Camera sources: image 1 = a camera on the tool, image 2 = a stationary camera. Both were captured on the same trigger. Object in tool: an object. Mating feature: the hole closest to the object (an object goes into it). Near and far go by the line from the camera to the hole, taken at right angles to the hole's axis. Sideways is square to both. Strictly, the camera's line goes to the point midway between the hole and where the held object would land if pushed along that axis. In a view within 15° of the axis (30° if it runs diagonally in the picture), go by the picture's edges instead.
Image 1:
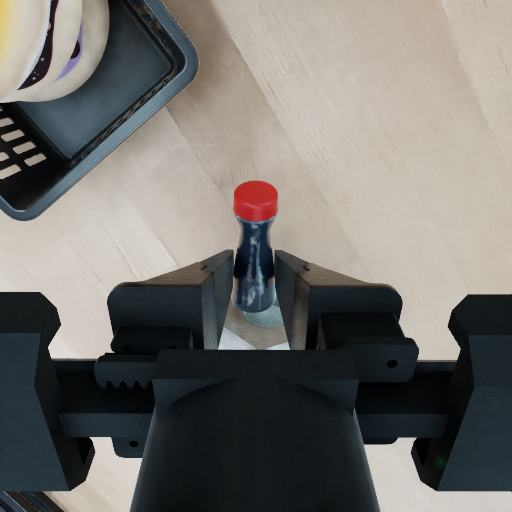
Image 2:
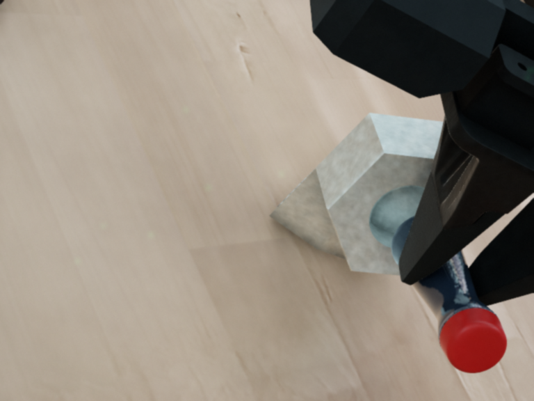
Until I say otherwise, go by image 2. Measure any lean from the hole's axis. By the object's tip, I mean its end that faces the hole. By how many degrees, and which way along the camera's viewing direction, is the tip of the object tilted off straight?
4° away from the camera
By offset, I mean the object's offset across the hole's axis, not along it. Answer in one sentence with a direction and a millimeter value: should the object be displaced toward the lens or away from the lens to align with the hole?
It should be displaced 7.4 mm toward the lens.
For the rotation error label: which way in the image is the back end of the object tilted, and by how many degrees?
Right, 3°
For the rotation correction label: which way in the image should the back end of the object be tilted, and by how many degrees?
Left, 3°
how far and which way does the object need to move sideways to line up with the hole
2.4 mm left
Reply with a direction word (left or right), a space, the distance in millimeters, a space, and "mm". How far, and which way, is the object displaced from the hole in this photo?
right 2.4 mm
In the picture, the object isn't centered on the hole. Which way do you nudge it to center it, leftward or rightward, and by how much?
Leftward, 2.4 mm
